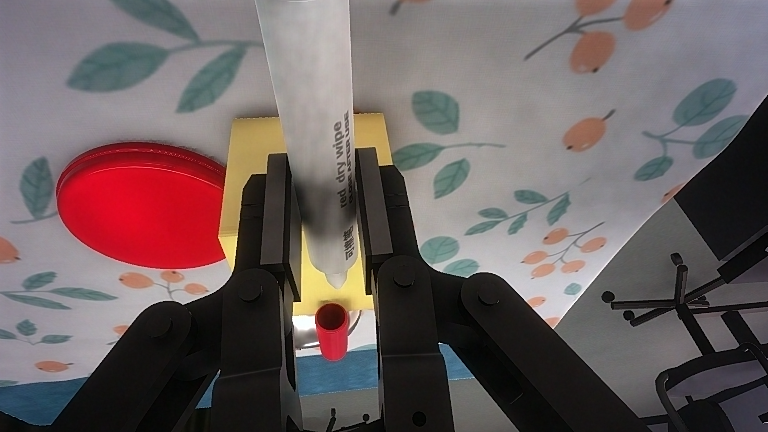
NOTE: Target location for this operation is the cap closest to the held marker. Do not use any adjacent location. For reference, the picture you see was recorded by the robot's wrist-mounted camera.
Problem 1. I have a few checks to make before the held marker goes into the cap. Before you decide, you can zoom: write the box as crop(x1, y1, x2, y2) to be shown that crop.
crop(280, 240, 420, 380)
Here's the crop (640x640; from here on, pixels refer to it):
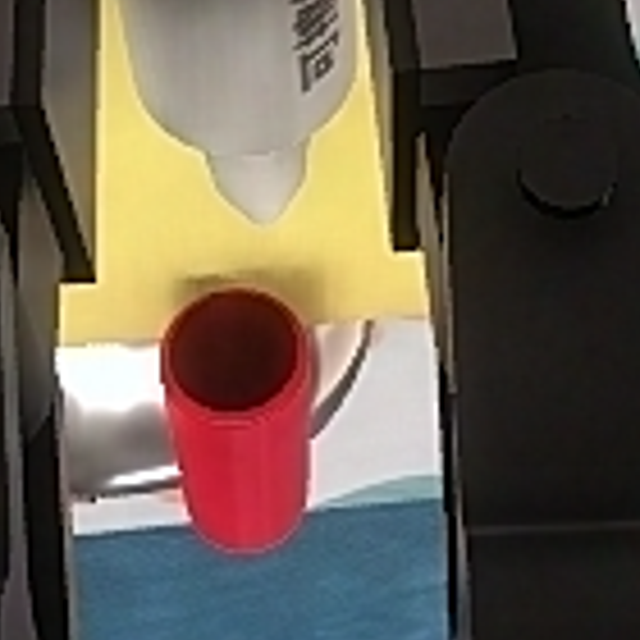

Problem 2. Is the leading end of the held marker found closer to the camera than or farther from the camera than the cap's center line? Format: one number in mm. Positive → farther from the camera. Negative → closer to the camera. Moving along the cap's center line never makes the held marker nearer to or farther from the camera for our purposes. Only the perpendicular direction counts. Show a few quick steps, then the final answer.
Leading end at [264, 211], cap at [233, 351]
Gap along the axis ≈ 34.2 mm
Pushed straight in, it lands at [275, 380]
Its miss has a component of 33.1 px closer to the camera
Scale that way ≈ 9.06 px/mm
Offset = 33.1 / 9.06 = 3.7 mm
Final answer: -3.7

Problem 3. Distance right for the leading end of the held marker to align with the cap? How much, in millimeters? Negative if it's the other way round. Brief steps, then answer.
Leading end at [264, 211], cap at [233, 351]
Gap along the axis ≈ 34.2 mm
Pushed straight in, it lands at [275, 380]
Its miss has a component of 38.8 px right
Scale that way ≈ 9.88 px/mm
Offset = 38.8 / 9.88 = 3.9 mm
Final answer: -3.9

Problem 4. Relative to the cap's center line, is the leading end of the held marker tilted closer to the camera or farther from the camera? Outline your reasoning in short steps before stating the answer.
If it were straight, the held marker would be seen about 30° from end-on
It's seen about 27° from end-on
Its tail end leans 30 - 27 = 3° closer to the camera, so its leading end points farther from the camera
Final answer: farther

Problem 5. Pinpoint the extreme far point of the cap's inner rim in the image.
[229, 293]

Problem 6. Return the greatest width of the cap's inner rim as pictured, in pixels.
131 px

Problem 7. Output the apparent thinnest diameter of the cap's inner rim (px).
117 px

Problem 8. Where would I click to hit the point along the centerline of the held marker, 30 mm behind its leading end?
[242, 31]

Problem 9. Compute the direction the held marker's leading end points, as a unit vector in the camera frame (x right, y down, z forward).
[-0.03, 0.59, 0.81]

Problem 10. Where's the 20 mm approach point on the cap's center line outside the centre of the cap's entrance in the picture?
[224, 257]

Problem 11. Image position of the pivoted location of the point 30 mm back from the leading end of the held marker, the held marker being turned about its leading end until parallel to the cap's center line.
[252, 14]
